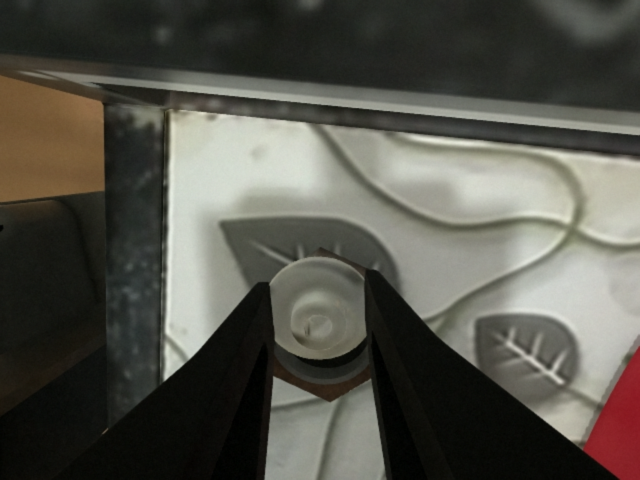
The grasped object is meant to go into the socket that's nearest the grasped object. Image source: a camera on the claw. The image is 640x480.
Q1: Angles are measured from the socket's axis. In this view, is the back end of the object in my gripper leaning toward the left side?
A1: No
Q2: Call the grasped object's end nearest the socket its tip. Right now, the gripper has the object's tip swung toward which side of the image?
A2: Left
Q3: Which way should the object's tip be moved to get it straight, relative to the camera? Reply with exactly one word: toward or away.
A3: away
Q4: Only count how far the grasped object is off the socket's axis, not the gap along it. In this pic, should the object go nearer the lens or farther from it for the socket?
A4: Farther
